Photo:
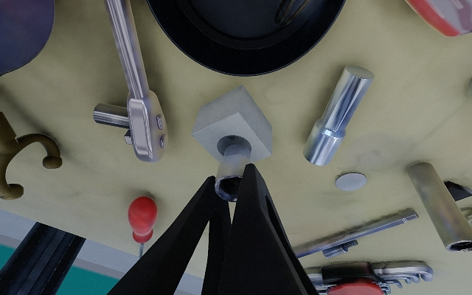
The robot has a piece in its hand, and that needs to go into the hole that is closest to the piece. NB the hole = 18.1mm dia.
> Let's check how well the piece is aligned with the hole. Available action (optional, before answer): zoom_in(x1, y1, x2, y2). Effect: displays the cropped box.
zoom_in(170, 130, 280, 240)
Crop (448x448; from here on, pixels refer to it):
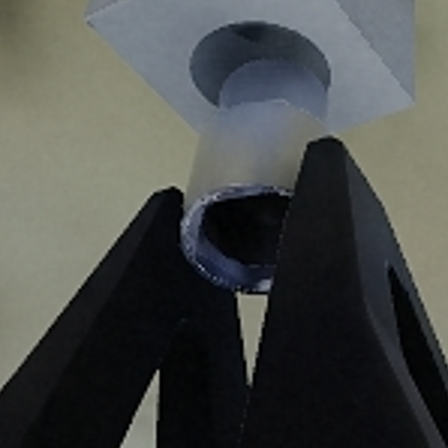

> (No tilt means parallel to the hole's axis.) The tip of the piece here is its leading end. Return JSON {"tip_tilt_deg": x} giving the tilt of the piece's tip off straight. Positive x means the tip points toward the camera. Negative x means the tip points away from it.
{"tip_tilt_deg": -9}

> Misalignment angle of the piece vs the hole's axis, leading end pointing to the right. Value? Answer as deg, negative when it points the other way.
0

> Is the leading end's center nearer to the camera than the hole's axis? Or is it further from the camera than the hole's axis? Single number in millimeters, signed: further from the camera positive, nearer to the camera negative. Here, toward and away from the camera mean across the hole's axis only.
+3.5

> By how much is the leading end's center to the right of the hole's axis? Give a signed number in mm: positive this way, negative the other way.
+2.3

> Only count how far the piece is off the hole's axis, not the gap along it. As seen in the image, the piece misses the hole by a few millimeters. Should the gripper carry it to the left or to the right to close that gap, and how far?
To the left, 2.3 mm
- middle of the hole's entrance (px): (260, 74)
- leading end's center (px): (274, 102)
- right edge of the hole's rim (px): (330, 84)
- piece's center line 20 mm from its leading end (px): (260, 212)
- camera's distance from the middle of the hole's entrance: 12.3 cm
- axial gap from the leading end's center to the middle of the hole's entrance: 1.4 mm
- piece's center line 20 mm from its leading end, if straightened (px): (257, 230)
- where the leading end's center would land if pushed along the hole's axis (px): (275, 95)
